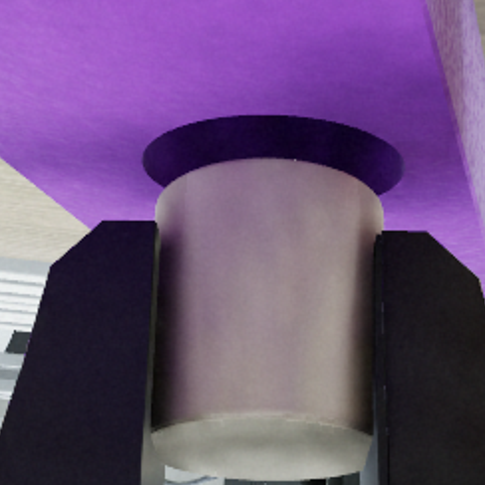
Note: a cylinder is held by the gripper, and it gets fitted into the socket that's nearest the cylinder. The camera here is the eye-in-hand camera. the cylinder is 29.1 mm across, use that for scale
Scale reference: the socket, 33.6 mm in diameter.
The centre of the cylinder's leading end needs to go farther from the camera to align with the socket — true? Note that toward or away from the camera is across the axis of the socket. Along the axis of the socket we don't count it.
no
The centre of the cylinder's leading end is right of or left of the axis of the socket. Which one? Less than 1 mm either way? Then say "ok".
ok
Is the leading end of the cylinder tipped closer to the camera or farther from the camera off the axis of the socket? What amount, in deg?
7 degrees farther
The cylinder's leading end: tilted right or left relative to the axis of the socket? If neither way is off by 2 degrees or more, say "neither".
neither
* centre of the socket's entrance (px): (273, 169)
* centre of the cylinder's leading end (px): (269, 210)
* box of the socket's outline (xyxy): [142, 114, 404, 212]
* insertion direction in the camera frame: [0.03, -0.91, 0.41]
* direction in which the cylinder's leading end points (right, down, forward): [0.02, -0.86, 0.52]
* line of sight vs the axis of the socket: 68 degrees
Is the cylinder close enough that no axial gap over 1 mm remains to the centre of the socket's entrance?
no
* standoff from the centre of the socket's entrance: 5 mm
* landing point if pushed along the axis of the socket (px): (270, 174)
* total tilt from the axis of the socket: 7 degrees
